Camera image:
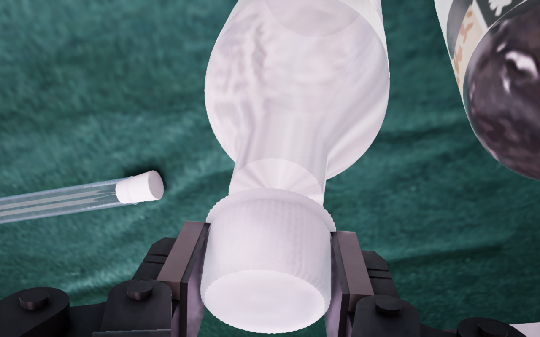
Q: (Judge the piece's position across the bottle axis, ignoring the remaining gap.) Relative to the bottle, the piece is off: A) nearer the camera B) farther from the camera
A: B

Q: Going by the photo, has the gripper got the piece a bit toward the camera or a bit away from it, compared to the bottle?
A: A bit away from the camera, 4.6 mm.

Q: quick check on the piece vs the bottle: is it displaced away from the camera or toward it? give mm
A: away from the camera, 4.6 mm

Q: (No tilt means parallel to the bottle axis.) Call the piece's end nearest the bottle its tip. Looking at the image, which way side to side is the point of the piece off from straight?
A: Left

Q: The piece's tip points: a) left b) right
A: a

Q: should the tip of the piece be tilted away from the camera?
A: yes

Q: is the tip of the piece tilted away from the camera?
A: no
